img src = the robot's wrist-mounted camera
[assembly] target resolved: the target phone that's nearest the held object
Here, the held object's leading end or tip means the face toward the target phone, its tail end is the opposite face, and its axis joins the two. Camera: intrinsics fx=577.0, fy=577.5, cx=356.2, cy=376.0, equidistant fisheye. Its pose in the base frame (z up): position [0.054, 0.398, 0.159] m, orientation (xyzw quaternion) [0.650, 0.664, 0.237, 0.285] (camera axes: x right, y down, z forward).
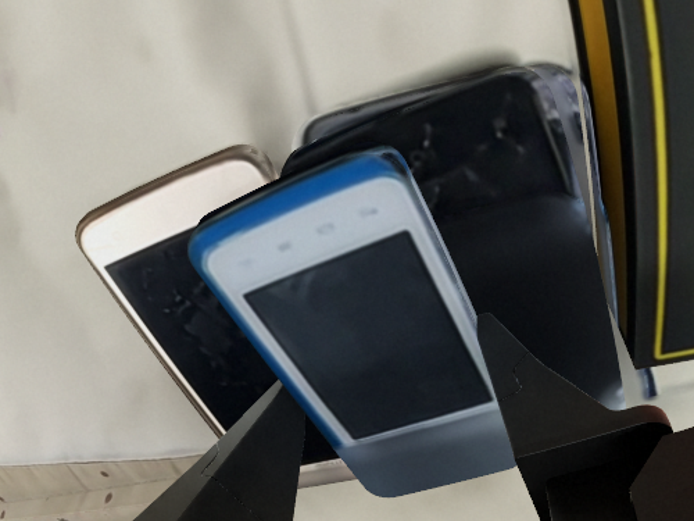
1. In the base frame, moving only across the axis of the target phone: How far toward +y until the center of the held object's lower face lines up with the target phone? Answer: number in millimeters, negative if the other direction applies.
32.0
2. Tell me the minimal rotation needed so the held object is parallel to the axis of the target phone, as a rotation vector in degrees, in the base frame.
[1, 0, 0]
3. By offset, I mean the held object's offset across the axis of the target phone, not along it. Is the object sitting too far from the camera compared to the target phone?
Yes
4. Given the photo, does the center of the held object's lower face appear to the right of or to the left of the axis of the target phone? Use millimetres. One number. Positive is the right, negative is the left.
-32.7
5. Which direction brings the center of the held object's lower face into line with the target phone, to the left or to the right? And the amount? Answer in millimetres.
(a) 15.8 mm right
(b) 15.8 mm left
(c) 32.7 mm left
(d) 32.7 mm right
d
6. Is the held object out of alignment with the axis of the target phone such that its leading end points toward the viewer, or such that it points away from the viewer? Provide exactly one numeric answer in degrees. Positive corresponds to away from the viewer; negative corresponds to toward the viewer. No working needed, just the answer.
0
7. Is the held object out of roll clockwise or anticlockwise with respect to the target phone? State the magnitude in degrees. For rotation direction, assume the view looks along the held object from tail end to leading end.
anticlockwise, 1 degree
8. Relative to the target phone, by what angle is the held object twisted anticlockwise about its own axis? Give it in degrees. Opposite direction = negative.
1
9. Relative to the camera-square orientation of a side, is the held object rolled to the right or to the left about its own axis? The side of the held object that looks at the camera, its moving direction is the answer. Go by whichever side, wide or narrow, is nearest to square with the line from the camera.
left
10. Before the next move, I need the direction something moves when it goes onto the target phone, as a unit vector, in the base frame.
[0.00, 0.00, -1.00]
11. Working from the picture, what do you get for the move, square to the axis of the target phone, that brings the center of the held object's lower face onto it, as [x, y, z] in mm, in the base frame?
[-7.8, 32.0, 0.0]
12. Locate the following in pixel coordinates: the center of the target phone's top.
(487, 319)
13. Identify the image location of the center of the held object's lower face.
(382, 346)
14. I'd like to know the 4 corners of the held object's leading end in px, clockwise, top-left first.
(184, 223), (389, 127), (529, 441), (376, 481)
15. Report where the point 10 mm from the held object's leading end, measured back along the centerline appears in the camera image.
(381, 369)
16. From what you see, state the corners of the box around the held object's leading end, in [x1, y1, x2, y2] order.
[184, 127, 529, 481]
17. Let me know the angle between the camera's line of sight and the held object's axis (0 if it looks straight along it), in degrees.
41 degrees
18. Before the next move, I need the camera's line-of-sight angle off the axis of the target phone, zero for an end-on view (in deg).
38 degrees
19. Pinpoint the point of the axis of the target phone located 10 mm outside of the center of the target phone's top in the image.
(490, 340)
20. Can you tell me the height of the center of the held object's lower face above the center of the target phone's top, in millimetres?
6.1 mm
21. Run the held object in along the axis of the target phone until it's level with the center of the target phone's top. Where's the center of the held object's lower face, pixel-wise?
(382, 334)
